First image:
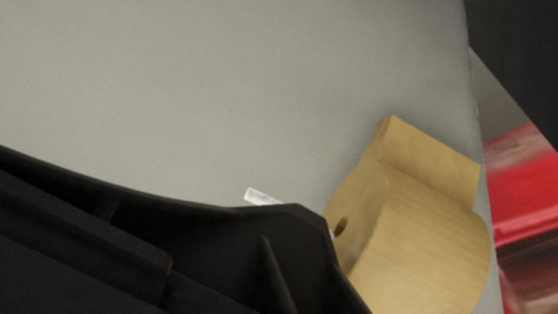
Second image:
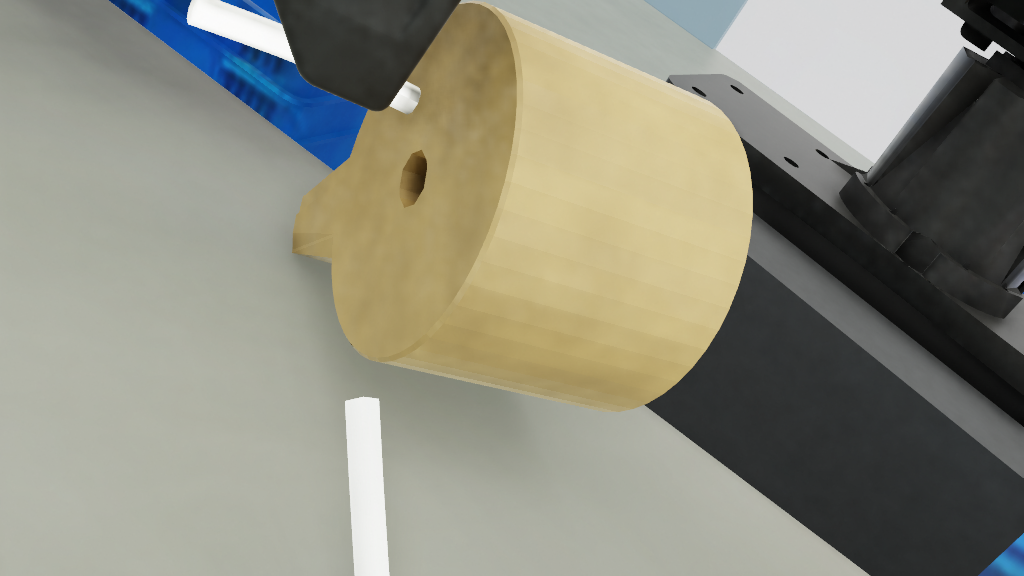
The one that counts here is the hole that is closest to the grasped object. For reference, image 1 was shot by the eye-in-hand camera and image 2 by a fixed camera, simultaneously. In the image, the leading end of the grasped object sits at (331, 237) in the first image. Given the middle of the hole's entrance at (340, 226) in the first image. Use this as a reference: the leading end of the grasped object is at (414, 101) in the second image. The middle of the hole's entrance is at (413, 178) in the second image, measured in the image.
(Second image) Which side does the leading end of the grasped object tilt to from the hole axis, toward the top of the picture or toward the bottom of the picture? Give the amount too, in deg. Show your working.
Leading end at (414, 101)
30 mm back along its center line: (204, 12)
If it were straight, that would be at (201, 23)
The difference has a component of 10.6 px toward the top of the picture
At about 8.22 px/mm, that's 10.6 / 8.22 = 1.3 mm
Its rear end leans asin(1.3 / 30) = 2° that way, so its leading end points toward the bottom of the picture
So: 2° down

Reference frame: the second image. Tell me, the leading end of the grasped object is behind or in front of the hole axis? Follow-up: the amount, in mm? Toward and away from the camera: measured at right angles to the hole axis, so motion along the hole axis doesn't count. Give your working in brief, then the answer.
The second image: leading end at (414, 101), hole at (413, 178)
The first image: leading end at (331, 237), hole at (340, 226)
Let g be the gap along the axis, d the offset away from the second image's camera, and s the offset downward in the second image
s ≈ -10.2 mm
In the second image it looks 3.0 mm out along the axis: 0.91 g + 0.42 d + 0.01 s = 3.0
In the first image it looks 4.3 mm across the axis (down is positive): -0.99 d - 0.12 s = 4.3
Solving: g = 4.8 mm, d = -3.1 mm
So: 3.1 mm in front

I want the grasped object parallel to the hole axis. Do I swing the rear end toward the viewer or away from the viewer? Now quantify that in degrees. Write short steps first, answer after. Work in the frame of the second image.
Leading end at (414, 101)
30 mm back along its center line: (204, 12)
If it were straight, that would be at (201, 23)
The difference has a component of 1.1 px away from the viewer
At about 1.83 px/mm, that's 1.1 / 1.83 = 0.6 mm
Its rear end leans asin(0.6 / 30) = 1° that way, so its leading end points toward the viewer
So: 1° toward

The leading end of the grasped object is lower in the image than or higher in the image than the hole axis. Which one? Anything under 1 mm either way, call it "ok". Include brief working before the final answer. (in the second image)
Leading end at (414, 101), hole at (413, 178)
Gap along the axis ≈ 4.9 mm
Pushed straight in, it lands at (445, 112)
Its miss has a component of 72.9 px toward the top of the picture
Scale that way ≈ 7.13 px/mm
Offset = 72.9 / 7.13 = 10.2 mm
So: Higher
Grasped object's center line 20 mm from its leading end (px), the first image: (278, 209)
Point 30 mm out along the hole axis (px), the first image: (264, 187)
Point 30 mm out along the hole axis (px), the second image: (209, 112)
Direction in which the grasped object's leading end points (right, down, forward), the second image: [0.82, 0.28, 0.51]
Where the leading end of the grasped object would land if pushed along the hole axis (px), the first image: (344, 243)

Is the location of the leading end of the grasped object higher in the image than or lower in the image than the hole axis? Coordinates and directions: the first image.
Lower

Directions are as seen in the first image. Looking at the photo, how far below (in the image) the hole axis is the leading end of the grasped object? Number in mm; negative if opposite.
4.5
